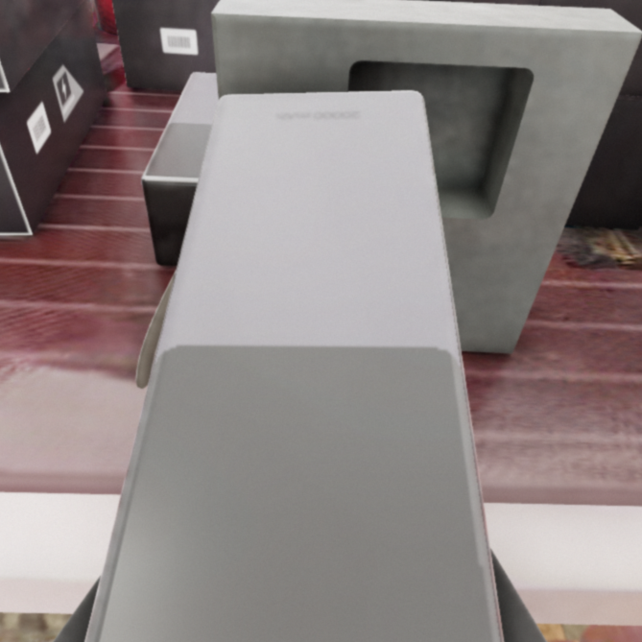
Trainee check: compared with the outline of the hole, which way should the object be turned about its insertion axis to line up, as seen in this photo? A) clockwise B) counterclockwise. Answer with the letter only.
A
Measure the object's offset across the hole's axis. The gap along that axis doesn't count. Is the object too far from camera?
No
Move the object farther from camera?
Yes
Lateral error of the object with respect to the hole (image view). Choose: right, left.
Left
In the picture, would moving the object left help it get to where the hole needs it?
No
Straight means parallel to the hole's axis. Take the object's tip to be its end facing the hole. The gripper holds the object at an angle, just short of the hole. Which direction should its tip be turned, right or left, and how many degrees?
Left, 2 degrees
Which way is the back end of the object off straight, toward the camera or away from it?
Away from the camera, by 12°.
